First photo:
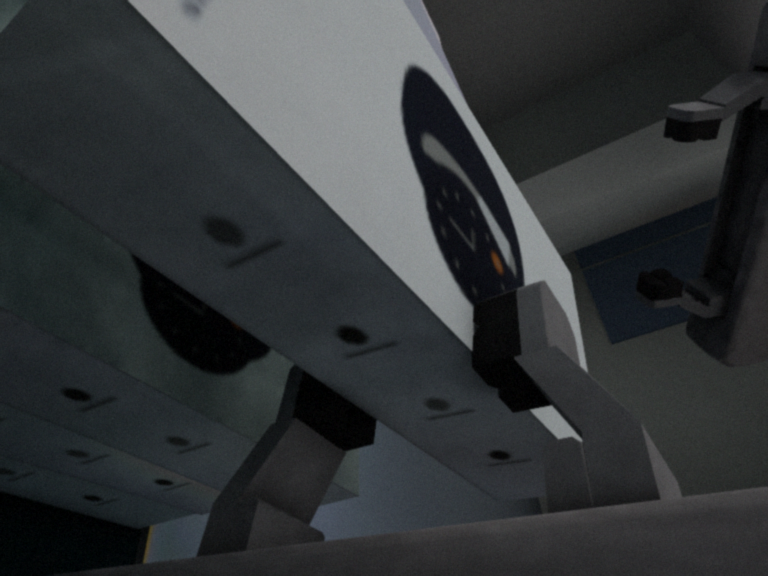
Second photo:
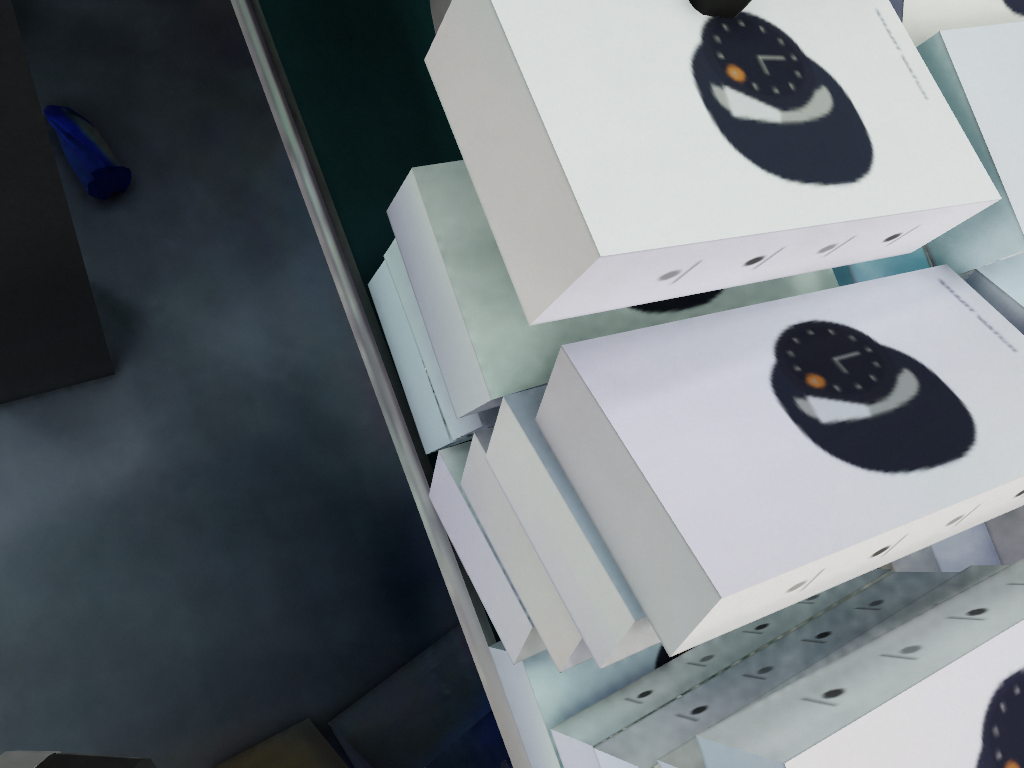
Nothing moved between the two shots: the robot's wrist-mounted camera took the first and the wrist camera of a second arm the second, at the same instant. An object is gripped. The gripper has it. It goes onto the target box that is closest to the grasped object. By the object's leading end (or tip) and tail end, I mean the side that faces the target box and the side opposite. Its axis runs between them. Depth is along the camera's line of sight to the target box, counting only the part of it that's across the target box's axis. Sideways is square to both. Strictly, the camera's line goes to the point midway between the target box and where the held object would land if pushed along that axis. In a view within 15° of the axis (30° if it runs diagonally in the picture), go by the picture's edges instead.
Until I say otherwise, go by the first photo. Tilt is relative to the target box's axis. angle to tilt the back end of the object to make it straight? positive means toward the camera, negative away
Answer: -10°

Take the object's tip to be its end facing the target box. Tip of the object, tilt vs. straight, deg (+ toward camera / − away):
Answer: -10°

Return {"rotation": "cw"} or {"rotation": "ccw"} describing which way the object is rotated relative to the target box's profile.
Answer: {"rotation": "cw"}

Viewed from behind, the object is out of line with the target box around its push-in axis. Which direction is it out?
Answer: Clockwise

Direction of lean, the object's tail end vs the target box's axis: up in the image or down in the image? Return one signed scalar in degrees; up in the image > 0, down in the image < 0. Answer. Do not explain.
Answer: -1
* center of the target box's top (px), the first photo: [212, 279]
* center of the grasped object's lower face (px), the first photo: [358, 256]
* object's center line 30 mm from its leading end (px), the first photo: [459, 215]
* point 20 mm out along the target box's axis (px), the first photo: [268, 253]
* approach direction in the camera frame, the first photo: [-0.87, 0.35, 0.34]
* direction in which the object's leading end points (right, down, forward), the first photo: [-0.82, 0.29, 0.49]
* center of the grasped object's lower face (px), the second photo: [700, 169]
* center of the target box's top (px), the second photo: [651, 237]
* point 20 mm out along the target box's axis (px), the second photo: [683, 214]
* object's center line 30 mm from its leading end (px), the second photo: [767, 104]
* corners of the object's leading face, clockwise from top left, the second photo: [424, 60], [812, 66], [910, 253], [529, 325]
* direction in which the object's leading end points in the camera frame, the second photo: [-0.42, 0.37, 0.83]
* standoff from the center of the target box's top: 43.5 mm
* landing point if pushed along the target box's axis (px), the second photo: [626, 225]
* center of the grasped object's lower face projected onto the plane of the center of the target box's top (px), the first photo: [230, 312]
